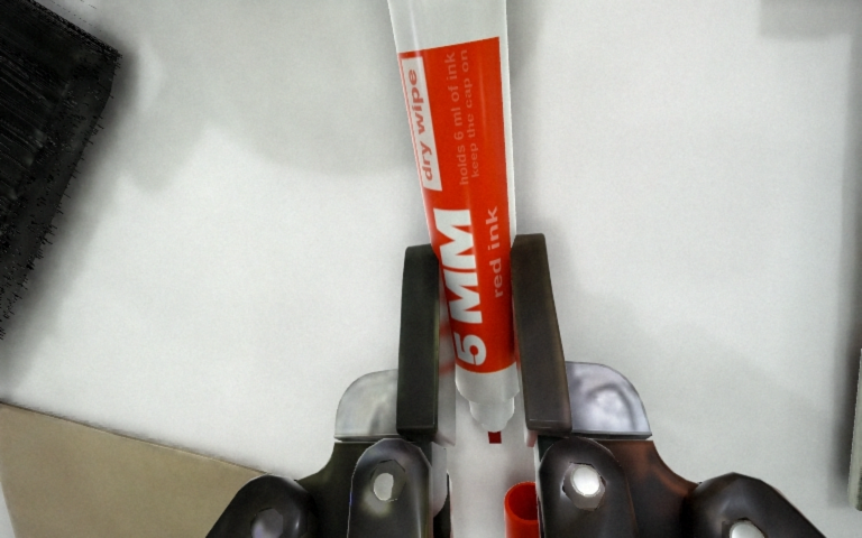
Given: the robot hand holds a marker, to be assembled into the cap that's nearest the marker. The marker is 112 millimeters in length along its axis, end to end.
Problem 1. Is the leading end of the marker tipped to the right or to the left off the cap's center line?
Left
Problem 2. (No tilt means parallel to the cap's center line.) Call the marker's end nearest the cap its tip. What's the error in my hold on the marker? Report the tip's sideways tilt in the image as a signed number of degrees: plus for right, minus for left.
-2°
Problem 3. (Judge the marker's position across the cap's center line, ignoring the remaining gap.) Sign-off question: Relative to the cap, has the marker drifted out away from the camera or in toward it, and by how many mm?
In toward the camera, 2.3 mm
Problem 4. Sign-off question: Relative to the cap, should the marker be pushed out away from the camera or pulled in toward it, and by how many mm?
Out away from the camera, 2.3 mm
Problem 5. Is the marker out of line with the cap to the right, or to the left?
left
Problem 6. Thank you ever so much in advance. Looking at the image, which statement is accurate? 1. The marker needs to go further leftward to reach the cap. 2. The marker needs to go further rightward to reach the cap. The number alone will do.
2
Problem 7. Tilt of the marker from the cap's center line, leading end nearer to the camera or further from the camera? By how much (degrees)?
10° further
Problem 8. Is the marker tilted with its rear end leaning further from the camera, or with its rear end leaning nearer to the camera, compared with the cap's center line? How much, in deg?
10° nearer
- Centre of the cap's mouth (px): (529, 501)
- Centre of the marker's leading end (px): (495, 438)
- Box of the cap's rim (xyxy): [508, 485, 550, 520]
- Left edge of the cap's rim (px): (508, 503)
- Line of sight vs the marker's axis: 39°
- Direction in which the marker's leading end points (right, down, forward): [0.15, 0.86, 0.48]
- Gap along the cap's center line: 0.0258 m
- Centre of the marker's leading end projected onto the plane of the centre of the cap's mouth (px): (506, 510)
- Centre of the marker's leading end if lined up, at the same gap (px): (520, 430)
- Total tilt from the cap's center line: 10°
